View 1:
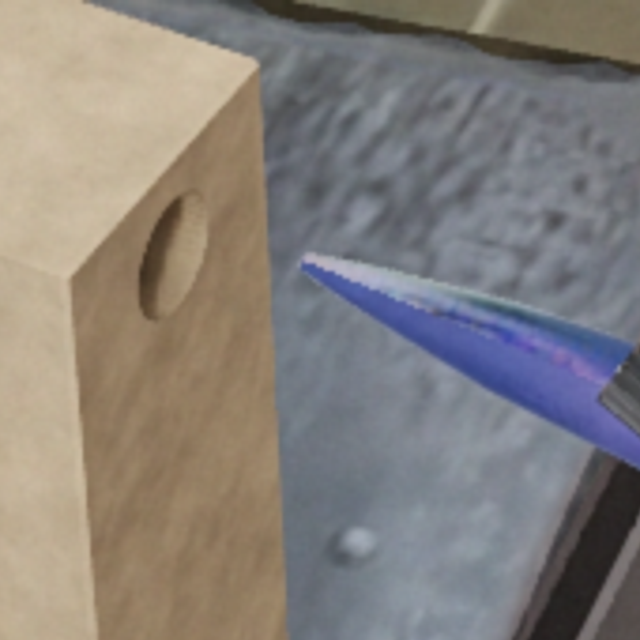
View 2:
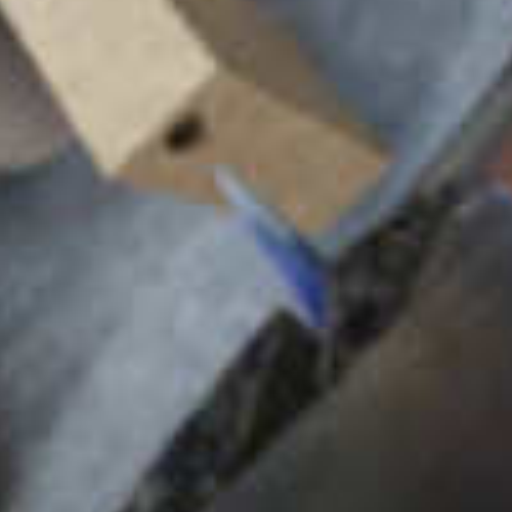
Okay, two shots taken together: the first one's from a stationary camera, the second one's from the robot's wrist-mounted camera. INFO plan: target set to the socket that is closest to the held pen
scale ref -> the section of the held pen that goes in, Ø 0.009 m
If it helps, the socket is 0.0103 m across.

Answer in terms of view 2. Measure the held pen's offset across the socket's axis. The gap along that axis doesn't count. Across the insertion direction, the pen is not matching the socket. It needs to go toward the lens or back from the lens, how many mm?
Back from the lens, 3.0 mm.

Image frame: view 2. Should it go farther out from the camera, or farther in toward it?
Farther out from the camera, 3.0 mm.

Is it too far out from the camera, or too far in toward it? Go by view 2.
Too far in toward the camera, 3.0 mm.

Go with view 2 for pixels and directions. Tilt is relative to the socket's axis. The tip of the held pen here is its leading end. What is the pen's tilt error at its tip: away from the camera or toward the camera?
The tip is off by 6° toward the camera.

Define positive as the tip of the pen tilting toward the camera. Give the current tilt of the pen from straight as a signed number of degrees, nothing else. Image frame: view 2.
6

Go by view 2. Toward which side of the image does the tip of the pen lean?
Left
